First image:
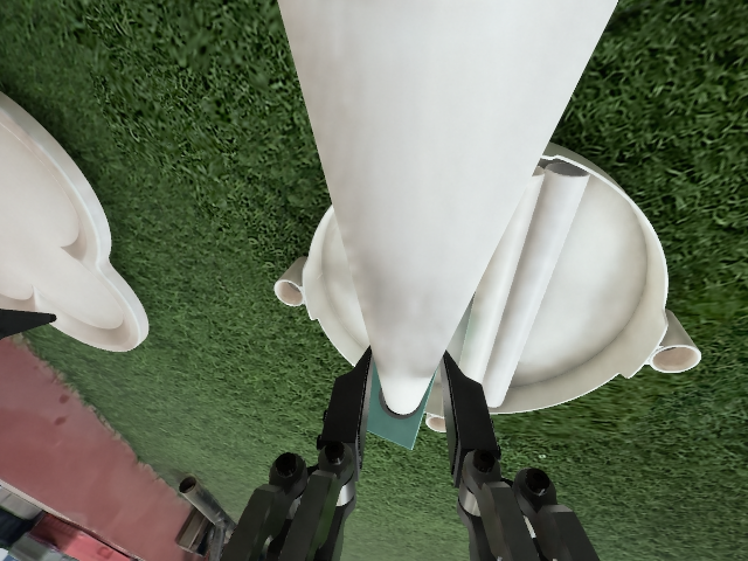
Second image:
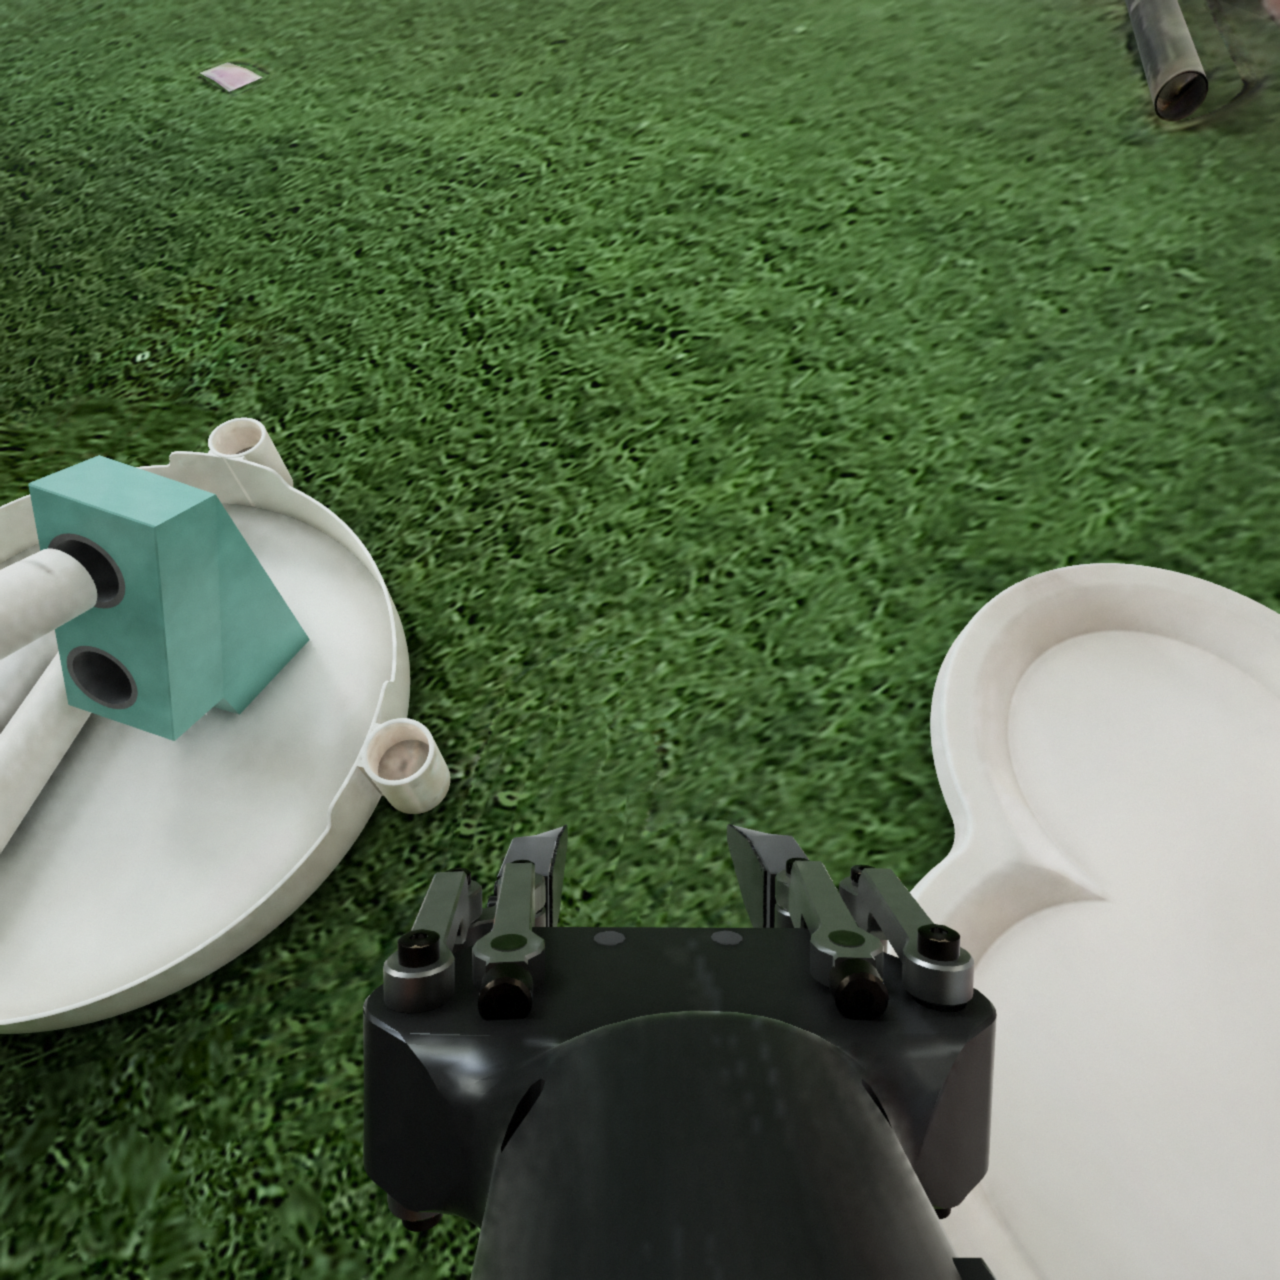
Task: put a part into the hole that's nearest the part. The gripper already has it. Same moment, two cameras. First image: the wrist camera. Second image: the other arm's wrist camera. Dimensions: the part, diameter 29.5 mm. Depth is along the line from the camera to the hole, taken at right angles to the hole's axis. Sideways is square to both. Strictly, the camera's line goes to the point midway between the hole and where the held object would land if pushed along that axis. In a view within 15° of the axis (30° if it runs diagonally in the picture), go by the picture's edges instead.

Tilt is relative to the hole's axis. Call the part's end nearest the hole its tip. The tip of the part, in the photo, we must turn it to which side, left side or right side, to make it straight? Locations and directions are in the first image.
right
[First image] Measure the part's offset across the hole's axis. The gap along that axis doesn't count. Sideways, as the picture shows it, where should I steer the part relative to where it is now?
Further left
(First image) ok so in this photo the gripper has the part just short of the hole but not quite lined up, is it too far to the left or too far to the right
too far to the right
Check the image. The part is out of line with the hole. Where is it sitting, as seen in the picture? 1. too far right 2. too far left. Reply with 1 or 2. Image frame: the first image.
1
